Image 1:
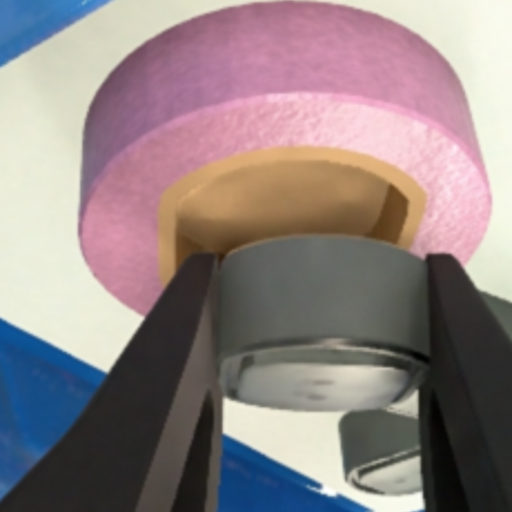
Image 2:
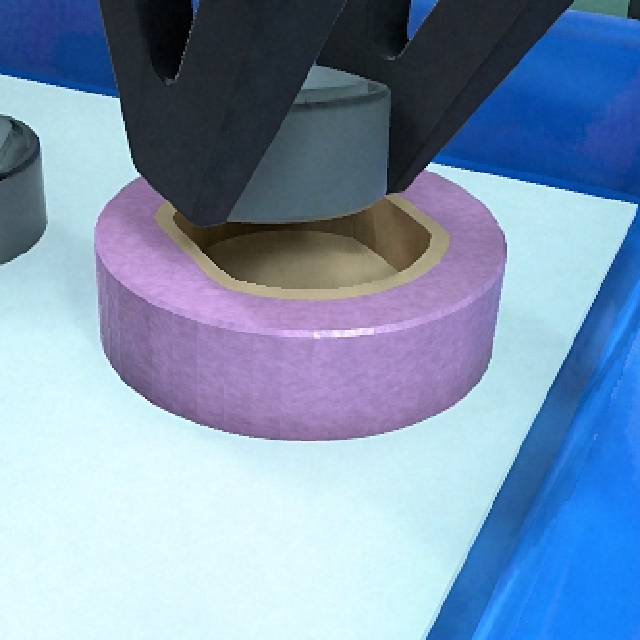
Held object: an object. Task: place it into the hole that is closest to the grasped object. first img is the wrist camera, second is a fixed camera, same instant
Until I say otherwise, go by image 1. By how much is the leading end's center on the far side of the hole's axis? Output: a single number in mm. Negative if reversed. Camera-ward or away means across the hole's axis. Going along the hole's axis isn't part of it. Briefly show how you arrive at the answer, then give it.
Image 1: leading end at [320, 279], hole at [288, 244]
Image 2: leading end at [266, 196], hole at [301, 226]
Let g be the gap along the axis, d the offset away from image 1's camera, and s the offset to the right in image 1
s ≈ 3.4 mm
In image 1 it looks 4.6 mm out along the axis: 0.82 g + 0.57 d - 0.01 s = 4.6
In image 2 it looks -4.3 mm across the axis (right is positive): -0.66 d - 0.75 s = -4.3
Solving: g = 3.8 mm, d = 2.7 mm
Answer: 2.7
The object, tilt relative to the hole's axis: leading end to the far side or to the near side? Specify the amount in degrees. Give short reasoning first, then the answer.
Leading end at [320, 279]
10 mm back along its center line: [320, 358]
If it were straight, that would be at [329, 352]
The difference has a component of 6.7 px to the far side
At about 4.04 px/mm, that's 6.7 / 4.04 = 1.7 mm
Its rear end leans asin(1.7 / 10) = 10° that way, so its leading end points to the near side
Answer: near side, 10°
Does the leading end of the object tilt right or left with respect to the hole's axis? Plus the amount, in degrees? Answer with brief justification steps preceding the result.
Leading end at [320, 279]
10 mm back along its center line: [320, 358]
If it were straight, that would be at [329, 352]
The difference has a component of 9.6 px left
At about 8.69 px/mm, that's 9.6 / 8.69 = 1.1 mm
Its rear end leans asin(1.1 / 10) = 6° that way, so its leading end points right
Answer: right, 6°
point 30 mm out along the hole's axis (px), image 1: [312, 483]
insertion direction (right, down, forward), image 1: [-0.09, -0.85, 0.53]
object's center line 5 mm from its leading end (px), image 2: [266, 153]
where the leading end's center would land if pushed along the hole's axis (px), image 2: [265, 225]
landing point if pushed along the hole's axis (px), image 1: [317, 252]
